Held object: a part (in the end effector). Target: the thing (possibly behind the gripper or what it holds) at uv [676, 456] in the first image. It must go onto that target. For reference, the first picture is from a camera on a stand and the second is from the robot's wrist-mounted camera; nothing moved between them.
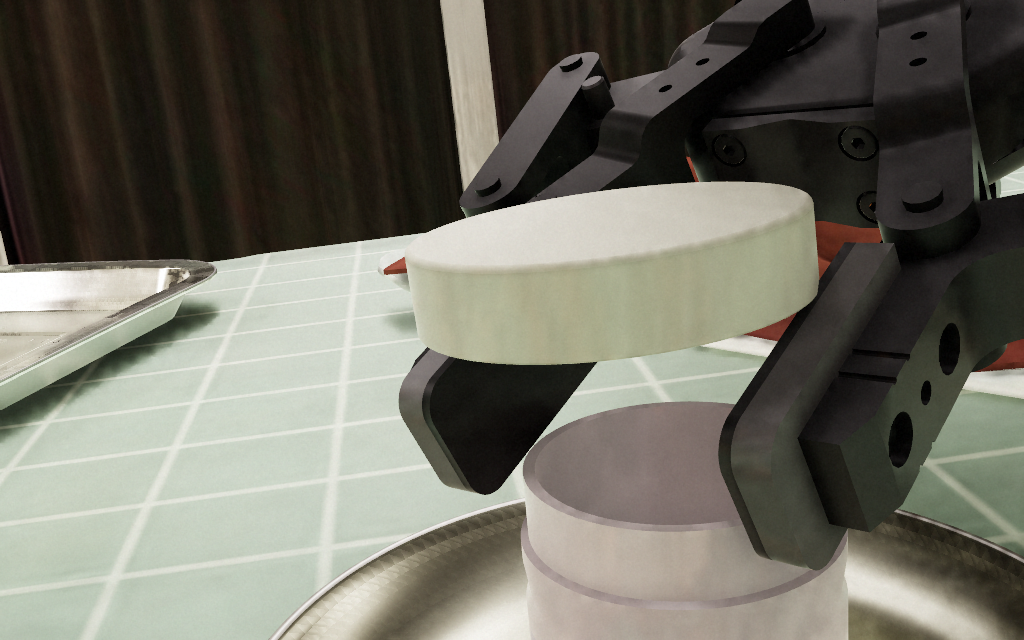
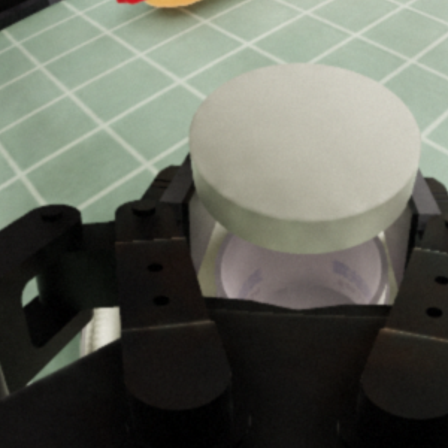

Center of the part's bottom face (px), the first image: (614, 303)
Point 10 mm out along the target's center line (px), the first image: (672, 391)
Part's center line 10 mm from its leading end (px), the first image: (605, 229)
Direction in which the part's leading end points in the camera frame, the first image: [0.14, 0.96, 0.24]
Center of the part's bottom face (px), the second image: (304, 164)
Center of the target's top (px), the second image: (300, 264)
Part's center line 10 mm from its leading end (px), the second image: (305, 133)
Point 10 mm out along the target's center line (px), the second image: (299, 240)
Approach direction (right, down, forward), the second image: [0.01, 0.78, 0.63]
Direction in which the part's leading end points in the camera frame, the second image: [-0.05, 0.77, 0.63]
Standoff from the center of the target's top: 2.60 cm
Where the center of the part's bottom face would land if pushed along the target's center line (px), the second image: (306, 233)
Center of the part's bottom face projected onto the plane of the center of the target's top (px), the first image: (628, 481)
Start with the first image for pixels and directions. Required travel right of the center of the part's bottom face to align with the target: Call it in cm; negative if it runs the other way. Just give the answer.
0.71
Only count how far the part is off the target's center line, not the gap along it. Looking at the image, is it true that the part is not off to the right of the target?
Yes
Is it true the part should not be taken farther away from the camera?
No
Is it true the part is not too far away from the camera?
Yes
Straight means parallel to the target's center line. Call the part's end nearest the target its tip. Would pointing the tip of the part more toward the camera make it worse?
Yes
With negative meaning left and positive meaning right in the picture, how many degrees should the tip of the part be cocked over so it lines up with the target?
-3°
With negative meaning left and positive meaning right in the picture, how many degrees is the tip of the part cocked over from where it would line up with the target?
3°
